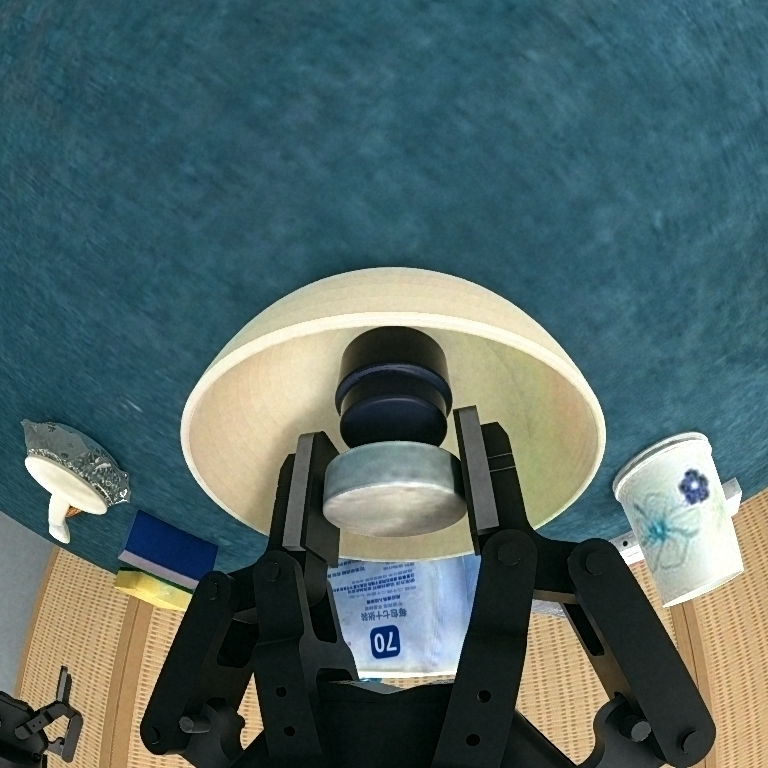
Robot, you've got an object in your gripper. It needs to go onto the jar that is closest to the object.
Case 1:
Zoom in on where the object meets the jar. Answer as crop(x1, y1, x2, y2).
crop(310, 350, 500, 540)
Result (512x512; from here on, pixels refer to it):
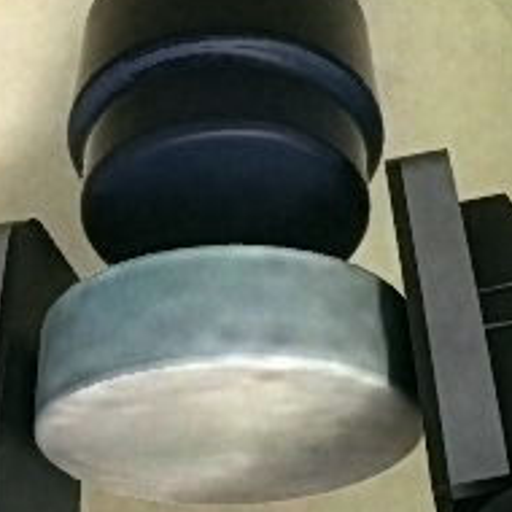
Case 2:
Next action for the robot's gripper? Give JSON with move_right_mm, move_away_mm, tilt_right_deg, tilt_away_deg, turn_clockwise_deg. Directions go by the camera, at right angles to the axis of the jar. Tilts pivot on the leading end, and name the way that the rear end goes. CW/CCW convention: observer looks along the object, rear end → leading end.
{"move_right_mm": -0.5, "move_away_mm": 0.4, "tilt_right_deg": -2, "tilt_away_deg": -4, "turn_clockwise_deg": 0}
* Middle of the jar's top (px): [224, 230]
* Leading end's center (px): [228, 340]
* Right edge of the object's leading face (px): [412, 334]
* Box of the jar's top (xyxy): [82, 134, 369, 308]
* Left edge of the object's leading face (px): [43, 341]
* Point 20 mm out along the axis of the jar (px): [222, 380]
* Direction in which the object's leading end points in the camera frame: [-0.01, -0.75, 0.66]
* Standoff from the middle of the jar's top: 15 mm
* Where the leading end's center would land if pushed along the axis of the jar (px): [229, 229]
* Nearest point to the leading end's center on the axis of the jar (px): [223, 342]
